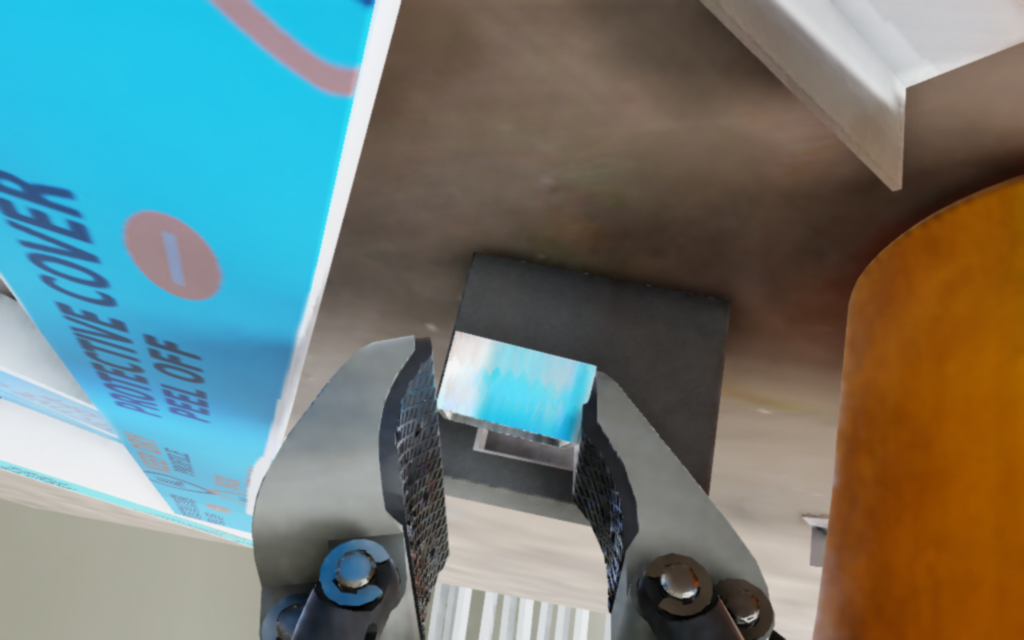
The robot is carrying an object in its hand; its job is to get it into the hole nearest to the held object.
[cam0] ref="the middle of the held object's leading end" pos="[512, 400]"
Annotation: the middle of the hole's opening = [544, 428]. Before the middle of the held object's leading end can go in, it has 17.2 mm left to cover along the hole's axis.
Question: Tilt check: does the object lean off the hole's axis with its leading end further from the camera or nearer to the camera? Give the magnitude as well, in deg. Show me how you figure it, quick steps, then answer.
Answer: If it were straight, the object would be seen about 18° from end-on
It's seen about 6° from end-on
Its tail end leans 18 - 6 = 12° nearer to the camera, so its leading end points further from the camera
So: further, 12°
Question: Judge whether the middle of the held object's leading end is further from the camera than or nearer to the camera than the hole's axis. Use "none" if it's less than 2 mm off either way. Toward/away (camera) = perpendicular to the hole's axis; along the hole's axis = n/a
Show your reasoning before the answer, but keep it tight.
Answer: Leading end at [512, 400], hole at [544, 428]
Gap along the axis ≈ 17.2 mm
Pushed straight in, it lands at [512, 424]
Its miss has a component of 1.0 px further from the camera
Scale that way ≈ 4.37 px/mm
Offset = 1.0 / 4.37 = 0.2 mm
So: none
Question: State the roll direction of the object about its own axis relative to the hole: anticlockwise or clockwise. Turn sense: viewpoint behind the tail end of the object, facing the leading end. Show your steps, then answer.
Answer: Across its leading end, its midline runs from [452, 385] to [573, 416]
Matched to the hole, that would run from [451, 387] to [573, 414]
So it's rolled about 2° clockwise
So: clockwise
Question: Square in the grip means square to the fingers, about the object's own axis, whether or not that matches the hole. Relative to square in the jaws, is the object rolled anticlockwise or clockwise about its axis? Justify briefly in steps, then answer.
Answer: Across its leading end, its midline runs from [452, 385] to [573, 416]
Square in the fingers, that would run from [450, 402] to [574, 399]
So it's rolled about 16° clockwise
So: clockwise
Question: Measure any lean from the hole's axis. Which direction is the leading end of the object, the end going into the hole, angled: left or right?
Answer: left
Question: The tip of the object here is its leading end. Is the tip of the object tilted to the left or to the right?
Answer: The tip is tilted to the left.
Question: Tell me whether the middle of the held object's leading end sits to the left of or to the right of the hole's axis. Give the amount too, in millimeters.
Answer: left, 7.2 mm
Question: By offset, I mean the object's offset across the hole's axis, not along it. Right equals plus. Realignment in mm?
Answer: 7.2 mm
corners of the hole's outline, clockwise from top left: [493, 385], [609, 409], [597, 473], [478, 448]
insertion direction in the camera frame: [-0.01, 0.40, 0.92]
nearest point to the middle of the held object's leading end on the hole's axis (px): [547, 405]
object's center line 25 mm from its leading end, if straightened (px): [513, 357]
